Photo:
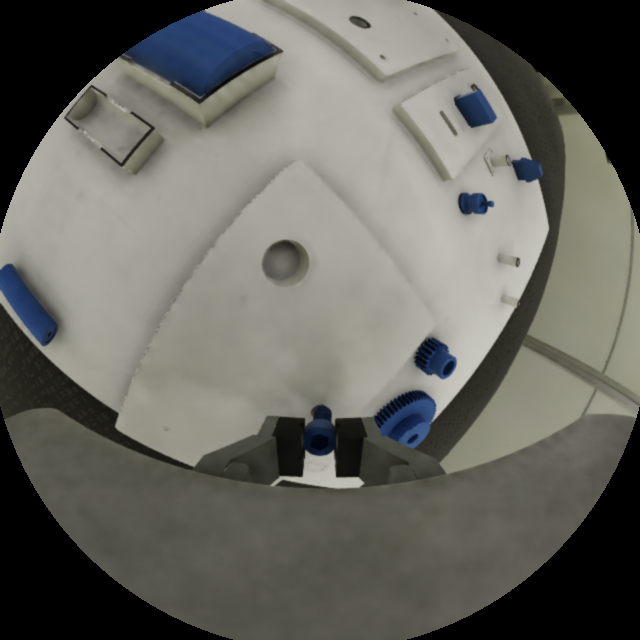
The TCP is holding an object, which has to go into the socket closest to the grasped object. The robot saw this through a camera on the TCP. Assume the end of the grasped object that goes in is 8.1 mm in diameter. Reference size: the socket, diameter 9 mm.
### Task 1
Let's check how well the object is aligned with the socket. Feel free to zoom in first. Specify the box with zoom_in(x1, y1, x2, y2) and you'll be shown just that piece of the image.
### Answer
zoom_in(280, 400, 380, 500)
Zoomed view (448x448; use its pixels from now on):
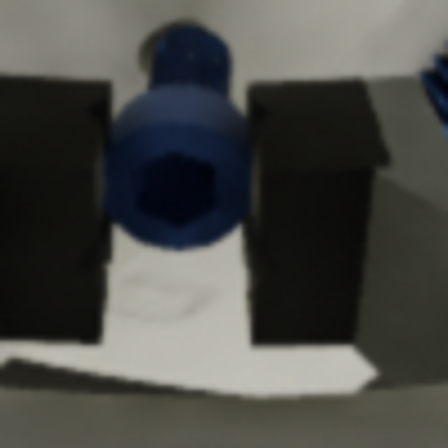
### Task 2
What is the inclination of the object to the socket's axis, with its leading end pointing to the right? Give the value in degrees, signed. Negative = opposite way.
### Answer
13
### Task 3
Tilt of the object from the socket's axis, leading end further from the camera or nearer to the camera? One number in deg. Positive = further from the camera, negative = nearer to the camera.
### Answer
29
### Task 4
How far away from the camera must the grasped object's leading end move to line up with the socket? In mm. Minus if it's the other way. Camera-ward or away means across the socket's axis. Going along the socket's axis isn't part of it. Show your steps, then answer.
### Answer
Leading end at [193, 59], socket at [177, 51]
Gap along the axis ≈ 5.4 mm
Pushed straight in, it lands at [176, 26]
Its miss has a component of 22.1 px nearer to the camera
Scale that way ≈ 6.08 px/mm
Offset = 22.1 / 6.08 = 3.6 mm
=> 3.6
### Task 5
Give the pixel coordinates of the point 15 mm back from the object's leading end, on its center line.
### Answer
[185, 120]
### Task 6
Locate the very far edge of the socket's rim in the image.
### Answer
[189, 74]
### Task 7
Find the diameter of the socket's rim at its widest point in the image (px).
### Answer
80 px
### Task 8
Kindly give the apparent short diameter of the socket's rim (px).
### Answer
53 px
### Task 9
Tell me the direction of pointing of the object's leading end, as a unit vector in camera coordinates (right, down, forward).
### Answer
[0.06, 0.01, 1.00]
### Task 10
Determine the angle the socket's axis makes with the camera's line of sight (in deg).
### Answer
47°
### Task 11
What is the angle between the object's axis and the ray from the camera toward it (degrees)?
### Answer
23°
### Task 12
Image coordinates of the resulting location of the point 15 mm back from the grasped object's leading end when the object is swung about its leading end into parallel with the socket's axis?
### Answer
[245, 159]
